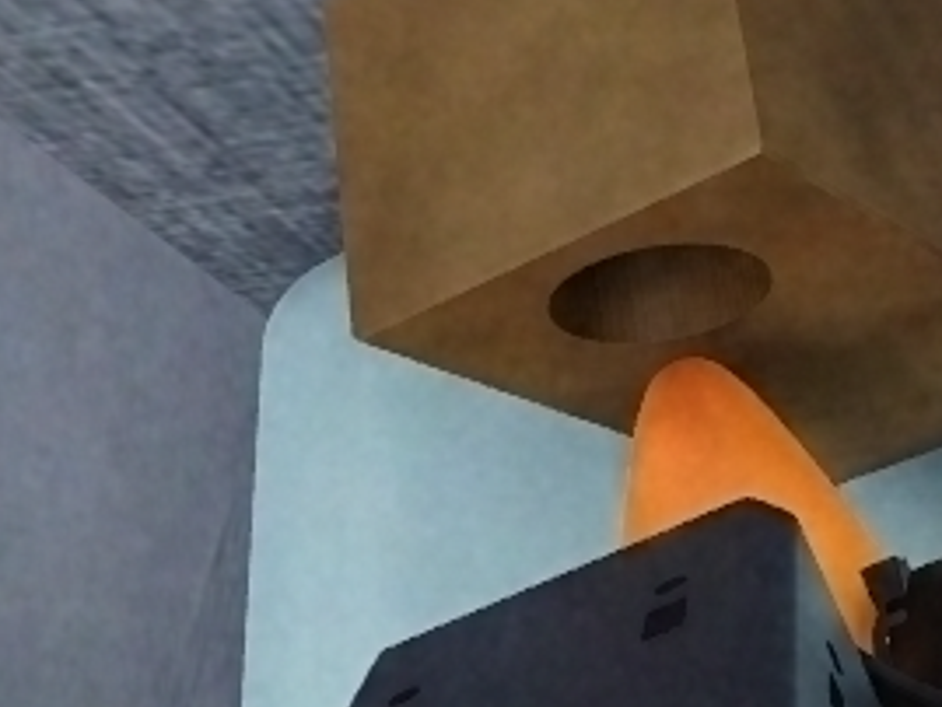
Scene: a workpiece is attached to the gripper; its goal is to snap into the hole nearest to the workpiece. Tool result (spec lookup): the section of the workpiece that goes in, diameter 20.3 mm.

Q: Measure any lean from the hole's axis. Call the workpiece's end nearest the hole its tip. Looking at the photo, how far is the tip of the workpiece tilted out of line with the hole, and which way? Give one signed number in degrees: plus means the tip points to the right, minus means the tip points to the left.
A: -7.1°
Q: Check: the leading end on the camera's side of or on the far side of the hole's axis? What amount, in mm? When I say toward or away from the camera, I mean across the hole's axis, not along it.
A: far side, 8.3 mm
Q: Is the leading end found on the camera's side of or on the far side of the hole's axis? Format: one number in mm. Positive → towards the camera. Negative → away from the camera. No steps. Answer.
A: -8.3
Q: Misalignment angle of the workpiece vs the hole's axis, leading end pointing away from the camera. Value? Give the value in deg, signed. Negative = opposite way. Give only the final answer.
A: 0.7
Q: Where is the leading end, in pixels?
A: (680,362)
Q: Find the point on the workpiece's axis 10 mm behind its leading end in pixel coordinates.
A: (707,454)
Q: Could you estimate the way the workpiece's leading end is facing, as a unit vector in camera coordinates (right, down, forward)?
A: [-0.26, -0.88, 0.40]
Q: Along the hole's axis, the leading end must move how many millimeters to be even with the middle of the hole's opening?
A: 3.6 mm
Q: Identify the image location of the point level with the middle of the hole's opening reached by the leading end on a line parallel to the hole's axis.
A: (675,329)
